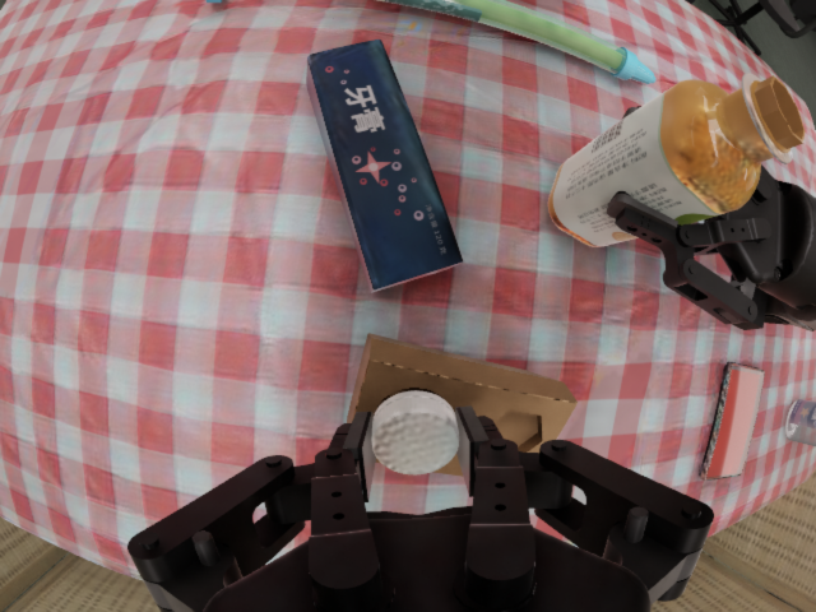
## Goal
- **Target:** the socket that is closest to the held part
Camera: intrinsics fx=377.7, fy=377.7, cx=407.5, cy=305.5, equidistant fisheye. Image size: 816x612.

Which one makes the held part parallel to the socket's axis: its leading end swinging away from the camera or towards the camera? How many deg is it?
towards, 2 degrees
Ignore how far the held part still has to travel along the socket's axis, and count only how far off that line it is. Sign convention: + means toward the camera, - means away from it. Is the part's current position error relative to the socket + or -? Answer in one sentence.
The error is +.
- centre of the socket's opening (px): (412, 420)
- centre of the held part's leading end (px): (414, 425)
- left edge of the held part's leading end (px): (372, 427)
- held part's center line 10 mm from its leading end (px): (415, 440)
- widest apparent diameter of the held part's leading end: 84 px
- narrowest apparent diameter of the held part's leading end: 65 px
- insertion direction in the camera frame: [-0.04, -0.37, 0.93]
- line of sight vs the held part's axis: 38 degrees
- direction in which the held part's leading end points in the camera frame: [-0.02, -0.34, 0.94]
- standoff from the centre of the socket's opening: 21 mm
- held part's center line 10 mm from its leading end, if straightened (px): (416, 440)
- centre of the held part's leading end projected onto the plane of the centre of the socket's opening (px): (412, 397)
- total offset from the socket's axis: 14 mm
